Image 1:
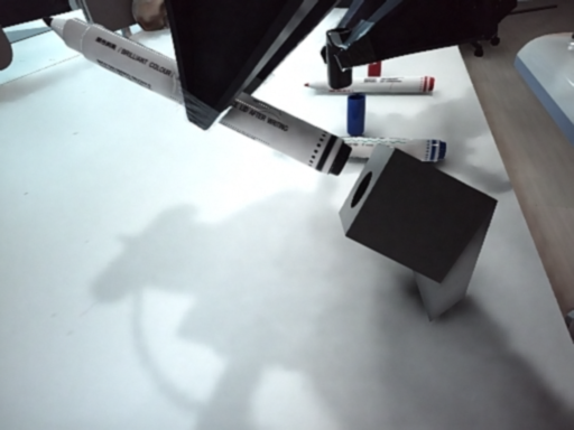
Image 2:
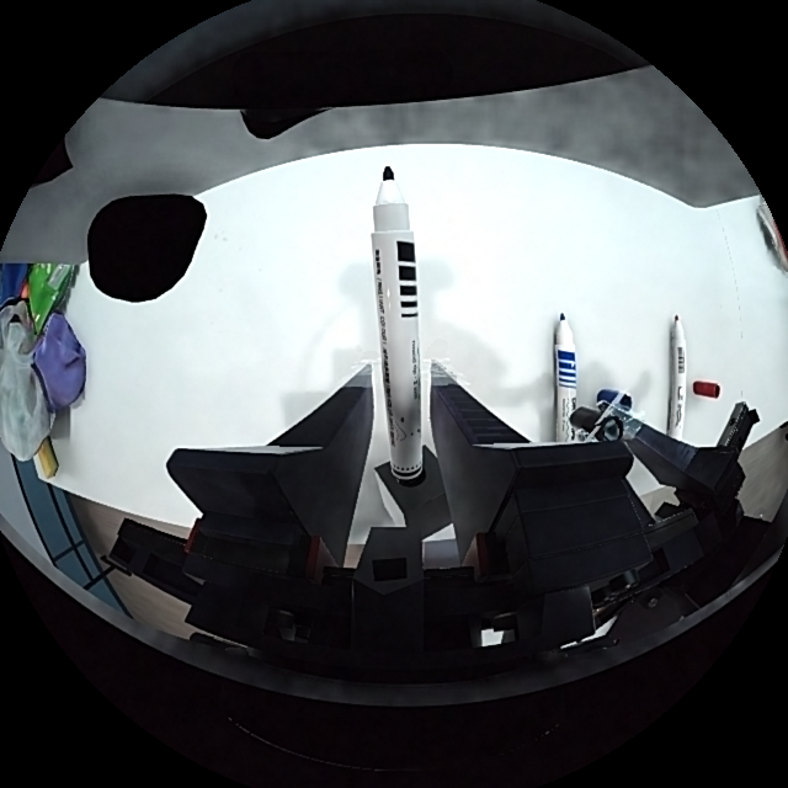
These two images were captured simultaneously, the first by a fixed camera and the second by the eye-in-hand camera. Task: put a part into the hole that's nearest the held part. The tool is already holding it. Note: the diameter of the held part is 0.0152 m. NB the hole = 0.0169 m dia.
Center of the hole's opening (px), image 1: [361, 189]
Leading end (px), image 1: [345, 162]
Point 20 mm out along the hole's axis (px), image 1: [317, 167]
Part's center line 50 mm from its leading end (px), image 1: [230, 108]
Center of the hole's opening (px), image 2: [411, 475]
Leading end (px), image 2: [407, 474]
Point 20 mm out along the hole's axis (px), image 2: [407, 451]
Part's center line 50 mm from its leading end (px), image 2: [402, 390]
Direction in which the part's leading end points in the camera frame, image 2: [0.06, 0.85, 0.52]
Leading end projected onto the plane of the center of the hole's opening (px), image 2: [409, 487]
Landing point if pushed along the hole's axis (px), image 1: [372, 176]
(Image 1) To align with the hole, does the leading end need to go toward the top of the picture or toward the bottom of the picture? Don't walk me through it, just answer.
Down
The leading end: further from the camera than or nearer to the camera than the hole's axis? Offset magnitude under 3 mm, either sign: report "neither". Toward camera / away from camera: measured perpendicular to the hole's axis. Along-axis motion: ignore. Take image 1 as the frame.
Nearer
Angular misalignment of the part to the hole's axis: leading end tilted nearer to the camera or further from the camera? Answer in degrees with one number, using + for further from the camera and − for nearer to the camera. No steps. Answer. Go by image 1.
-5.0
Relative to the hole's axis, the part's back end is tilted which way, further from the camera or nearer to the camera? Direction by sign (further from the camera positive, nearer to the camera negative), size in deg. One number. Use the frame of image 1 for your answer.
5.0
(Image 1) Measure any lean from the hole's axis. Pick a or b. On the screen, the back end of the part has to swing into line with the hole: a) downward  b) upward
b
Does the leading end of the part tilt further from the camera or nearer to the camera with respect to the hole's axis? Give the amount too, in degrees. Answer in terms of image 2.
Nearer, 3.6°
